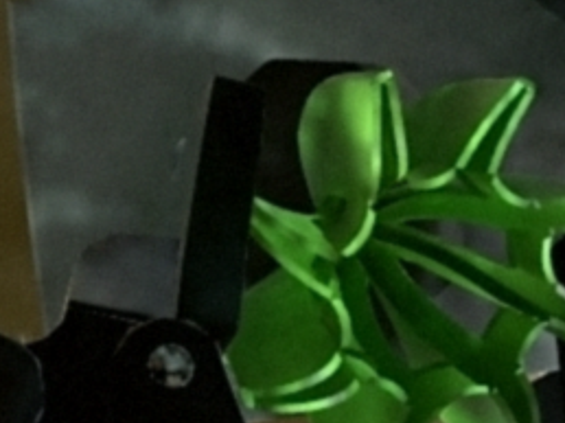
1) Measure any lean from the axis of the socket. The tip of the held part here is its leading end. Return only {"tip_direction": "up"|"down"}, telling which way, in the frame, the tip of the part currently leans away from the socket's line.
{"tip_direction": "down"}
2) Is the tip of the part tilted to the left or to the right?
The tip is tilted to the left.
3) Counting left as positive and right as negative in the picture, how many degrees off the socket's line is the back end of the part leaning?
-3°
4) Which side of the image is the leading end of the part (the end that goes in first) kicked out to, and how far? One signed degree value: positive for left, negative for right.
3°
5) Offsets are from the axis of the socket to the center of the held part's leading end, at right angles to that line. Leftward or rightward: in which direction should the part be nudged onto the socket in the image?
Leftward
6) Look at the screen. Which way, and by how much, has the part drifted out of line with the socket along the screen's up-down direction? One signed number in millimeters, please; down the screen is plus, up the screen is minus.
+1.5 mm
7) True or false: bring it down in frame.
False
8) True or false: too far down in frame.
True
